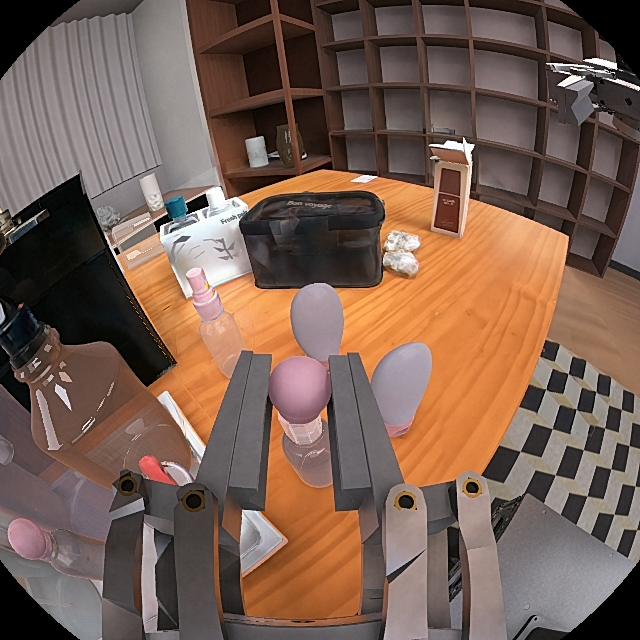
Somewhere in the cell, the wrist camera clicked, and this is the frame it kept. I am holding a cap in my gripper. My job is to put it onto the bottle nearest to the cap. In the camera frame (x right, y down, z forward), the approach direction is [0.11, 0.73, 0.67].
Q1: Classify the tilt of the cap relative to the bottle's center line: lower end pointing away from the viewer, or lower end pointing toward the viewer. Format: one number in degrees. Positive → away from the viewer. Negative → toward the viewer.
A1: 0
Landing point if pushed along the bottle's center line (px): (300, 408)
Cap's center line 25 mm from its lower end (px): (300, 367)
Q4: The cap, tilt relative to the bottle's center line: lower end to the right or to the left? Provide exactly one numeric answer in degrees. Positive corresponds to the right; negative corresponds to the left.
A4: -11
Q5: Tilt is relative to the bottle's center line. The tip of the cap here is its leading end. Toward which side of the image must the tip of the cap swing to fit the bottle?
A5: Right
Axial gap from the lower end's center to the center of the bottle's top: 2.7 mm
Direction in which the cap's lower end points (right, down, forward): [-0.06, 0.78, 0.62]
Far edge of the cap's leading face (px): (293, 388)
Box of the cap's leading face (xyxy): [277, 388, 321, 424]
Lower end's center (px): (299, 405)
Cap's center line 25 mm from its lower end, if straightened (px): (288, 371)
